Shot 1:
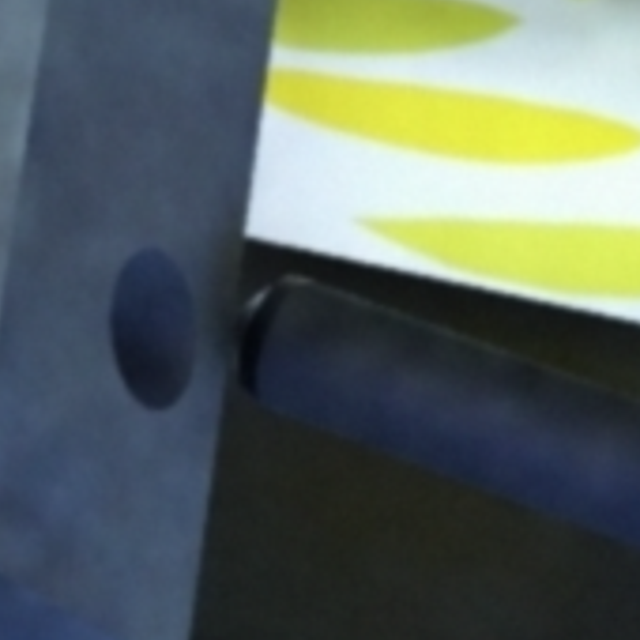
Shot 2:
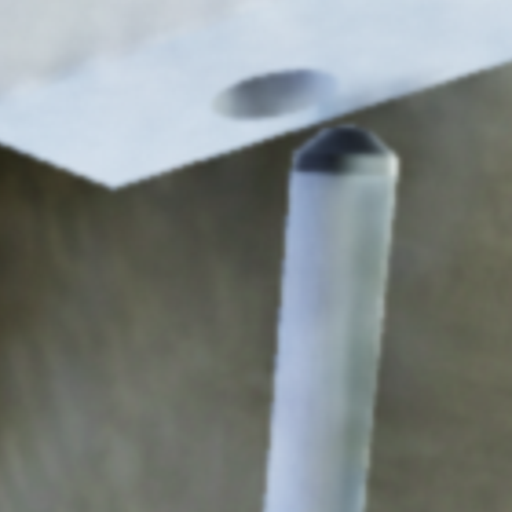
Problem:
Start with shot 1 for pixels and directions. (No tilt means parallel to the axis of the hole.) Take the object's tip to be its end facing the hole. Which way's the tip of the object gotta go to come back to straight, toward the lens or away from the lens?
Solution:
Away
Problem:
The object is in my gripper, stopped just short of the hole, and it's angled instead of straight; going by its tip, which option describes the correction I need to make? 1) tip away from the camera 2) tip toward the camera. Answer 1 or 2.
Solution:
1
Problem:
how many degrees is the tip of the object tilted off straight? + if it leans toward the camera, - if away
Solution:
+5°
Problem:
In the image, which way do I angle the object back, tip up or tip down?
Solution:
Tip down
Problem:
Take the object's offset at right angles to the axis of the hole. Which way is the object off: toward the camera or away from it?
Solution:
Away from the camera, 8 mm.
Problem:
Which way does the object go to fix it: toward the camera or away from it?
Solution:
Toward the camera, 8 mm.
